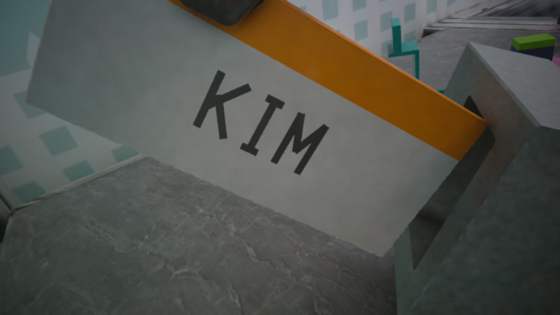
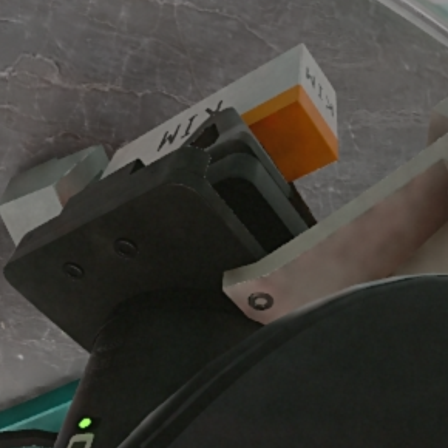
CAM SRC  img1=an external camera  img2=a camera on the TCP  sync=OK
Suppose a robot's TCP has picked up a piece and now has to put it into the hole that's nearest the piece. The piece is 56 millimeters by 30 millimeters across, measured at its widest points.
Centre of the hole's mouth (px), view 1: (440, 185)
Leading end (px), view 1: (413, 176)
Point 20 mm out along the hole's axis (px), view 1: (387, 170)
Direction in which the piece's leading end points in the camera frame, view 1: [0.88, 0.42, 0.23]
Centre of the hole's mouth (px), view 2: (101, 211)
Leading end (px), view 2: (117, 200)
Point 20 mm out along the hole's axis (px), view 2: (135, 199)
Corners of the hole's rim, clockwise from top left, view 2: (102, 168), (125, 220), (101, 263), (72, 201)
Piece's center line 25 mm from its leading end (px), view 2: (151, 183)
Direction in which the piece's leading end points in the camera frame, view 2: [-0.73, 0.39, 0.56]
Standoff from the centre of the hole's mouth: 12 mm
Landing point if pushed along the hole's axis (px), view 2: (97, 207)
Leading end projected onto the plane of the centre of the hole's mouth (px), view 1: (445, 185)
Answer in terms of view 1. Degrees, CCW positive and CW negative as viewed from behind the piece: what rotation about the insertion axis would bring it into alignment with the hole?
-15°
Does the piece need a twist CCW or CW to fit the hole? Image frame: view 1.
It needs a 15° twist CW.
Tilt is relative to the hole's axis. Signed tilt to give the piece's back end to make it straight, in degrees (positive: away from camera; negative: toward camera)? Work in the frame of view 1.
+19°
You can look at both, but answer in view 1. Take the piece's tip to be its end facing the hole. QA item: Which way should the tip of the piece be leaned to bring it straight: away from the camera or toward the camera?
The tip should be leaned 19° toward the camera.
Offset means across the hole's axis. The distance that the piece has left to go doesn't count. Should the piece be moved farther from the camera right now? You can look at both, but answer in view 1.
Yes
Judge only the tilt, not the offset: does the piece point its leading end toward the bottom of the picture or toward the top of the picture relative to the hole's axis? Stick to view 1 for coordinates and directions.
Down
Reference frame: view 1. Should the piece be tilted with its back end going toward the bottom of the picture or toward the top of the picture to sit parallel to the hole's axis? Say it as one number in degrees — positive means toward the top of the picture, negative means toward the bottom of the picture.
-11
